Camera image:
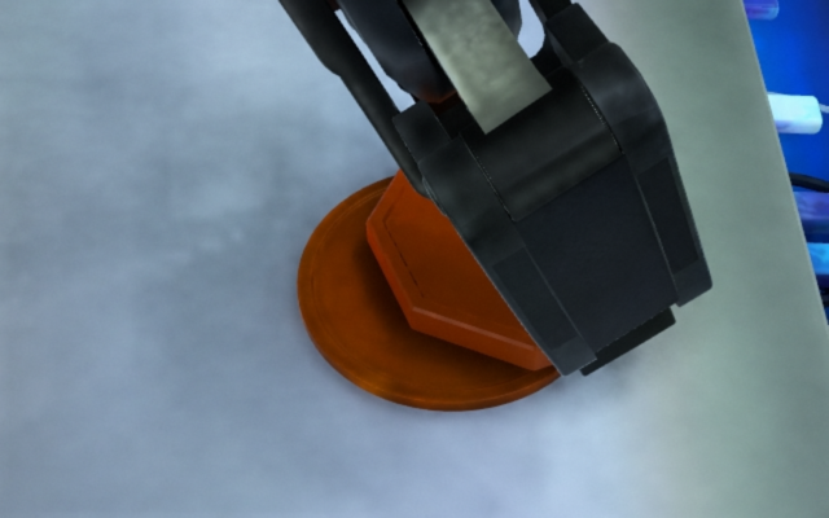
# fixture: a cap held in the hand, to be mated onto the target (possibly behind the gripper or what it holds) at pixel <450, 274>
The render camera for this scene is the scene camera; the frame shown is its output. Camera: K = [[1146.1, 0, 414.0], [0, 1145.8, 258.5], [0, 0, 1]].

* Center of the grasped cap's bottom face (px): [524, 244]
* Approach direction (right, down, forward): [0.01, 0.65, 0.76]
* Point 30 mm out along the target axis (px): [453, 177]
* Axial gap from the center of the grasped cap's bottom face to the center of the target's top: 3.0 mm
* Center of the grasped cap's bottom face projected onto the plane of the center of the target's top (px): [523, 253]

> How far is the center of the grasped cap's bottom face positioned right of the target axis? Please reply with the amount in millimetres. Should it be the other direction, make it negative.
15.5

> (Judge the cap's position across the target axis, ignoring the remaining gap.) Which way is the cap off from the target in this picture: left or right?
right

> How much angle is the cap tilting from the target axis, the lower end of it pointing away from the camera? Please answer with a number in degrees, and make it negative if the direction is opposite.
-1

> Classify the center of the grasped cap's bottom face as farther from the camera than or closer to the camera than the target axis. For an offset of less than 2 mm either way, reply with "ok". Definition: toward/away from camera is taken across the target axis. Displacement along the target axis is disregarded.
Farther

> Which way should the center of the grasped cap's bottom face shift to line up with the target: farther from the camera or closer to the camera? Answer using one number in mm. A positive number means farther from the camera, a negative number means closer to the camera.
-7.6
